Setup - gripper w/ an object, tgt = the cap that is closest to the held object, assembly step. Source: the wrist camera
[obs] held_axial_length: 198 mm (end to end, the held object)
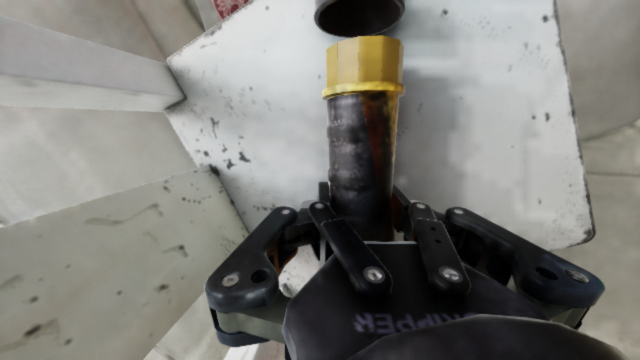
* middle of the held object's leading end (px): [363, 51]
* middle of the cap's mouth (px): [357, 19]
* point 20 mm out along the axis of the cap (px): [356, 56]
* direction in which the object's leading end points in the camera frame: [-0.03, -0.97, -0.23]
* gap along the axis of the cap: 18 mm
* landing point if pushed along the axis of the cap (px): [364, 18]
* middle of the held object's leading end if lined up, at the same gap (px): [356, 52]
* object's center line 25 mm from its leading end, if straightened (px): [361, 95]
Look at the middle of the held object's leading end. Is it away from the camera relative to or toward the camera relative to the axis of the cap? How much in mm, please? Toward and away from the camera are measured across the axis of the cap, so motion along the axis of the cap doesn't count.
toward, 1 mm
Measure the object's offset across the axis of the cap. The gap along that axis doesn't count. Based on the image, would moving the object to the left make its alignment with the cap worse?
No
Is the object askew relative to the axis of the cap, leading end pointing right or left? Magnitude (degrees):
left, 1°
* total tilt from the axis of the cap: 1°
